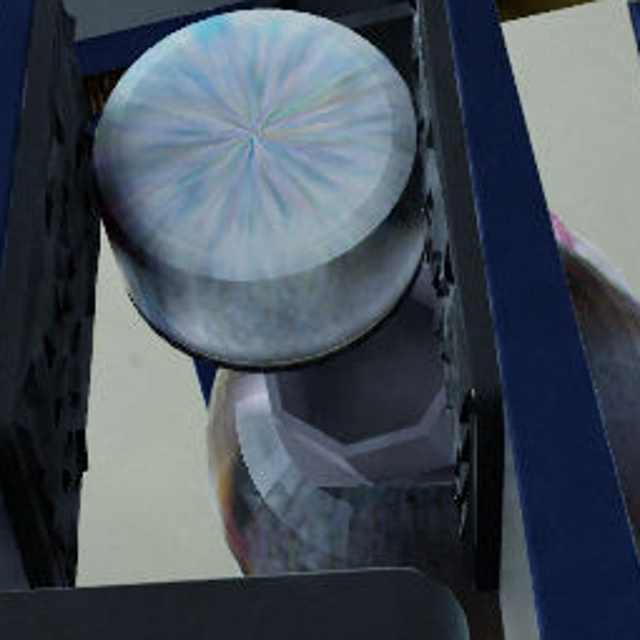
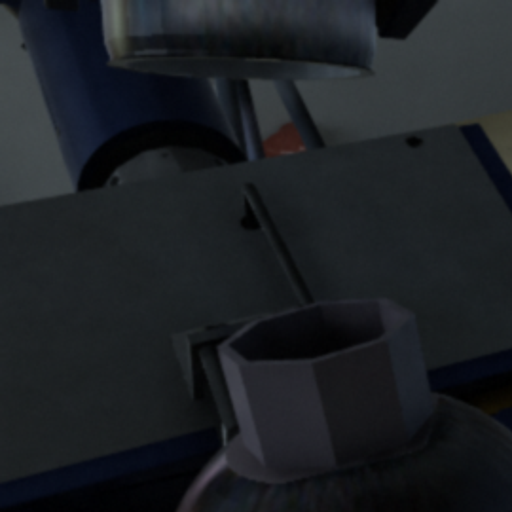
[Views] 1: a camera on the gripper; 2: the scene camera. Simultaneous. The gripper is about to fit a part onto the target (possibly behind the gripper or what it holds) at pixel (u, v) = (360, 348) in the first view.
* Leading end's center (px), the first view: [271, 231]
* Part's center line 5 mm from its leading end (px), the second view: [243, 27]
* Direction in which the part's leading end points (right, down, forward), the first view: [0.10, 0.52, 0.85]
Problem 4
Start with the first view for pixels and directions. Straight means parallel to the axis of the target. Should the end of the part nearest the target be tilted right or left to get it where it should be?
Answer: right
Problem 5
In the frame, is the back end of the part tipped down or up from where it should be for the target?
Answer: up
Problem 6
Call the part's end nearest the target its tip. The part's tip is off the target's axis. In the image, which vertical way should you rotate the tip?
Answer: Up
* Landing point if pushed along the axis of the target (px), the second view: [305, 325]
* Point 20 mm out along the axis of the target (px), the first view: [317, 295]
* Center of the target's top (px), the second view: [315, 329]
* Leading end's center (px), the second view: [245, 69]
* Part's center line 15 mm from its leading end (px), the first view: [255, 153]
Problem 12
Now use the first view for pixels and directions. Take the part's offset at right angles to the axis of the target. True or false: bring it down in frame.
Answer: True
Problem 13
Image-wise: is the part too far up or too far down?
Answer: Too far up
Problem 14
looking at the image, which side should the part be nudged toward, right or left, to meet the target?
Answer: right
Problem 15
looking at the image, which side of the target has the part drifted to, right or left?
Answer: left
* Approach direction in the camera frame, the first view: [0.28, 0.37, 0.88]
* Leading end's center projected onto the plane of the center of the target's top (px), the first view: [350, 329]
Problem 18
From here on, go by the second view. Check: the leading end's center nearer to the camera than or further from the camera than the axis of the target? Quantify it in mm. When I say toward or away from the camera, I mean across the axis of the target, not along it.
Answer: Further, 2 mm
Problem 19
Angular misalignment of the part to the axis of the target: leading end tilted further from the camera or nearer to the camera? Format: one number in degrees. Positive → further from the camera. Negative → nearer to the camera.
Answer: -10
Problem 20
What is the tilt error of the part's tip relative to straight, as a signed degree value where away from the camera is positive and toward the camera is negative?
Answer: -10°
